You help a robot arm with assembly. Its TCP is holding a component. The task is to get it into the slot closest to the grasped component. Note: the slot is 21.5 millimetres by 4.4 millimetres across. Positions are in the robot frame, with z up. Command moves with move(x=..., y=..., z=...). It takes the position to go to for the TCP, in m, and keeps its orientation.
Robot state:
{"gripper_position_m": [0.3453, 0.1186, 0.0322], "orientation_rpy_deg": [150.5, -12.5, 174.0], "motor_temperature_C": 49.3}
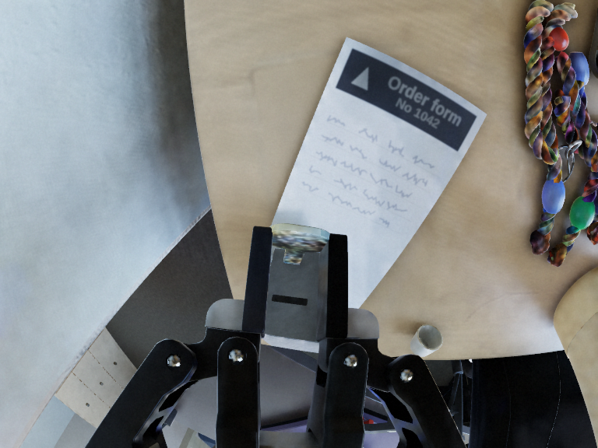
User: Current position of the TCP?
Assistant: [0.3453, 0.1186, 0.0322]

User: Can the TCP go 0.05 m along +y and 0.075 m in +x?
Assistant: move(x=0.4203, y=0.1686, z=0.0322)
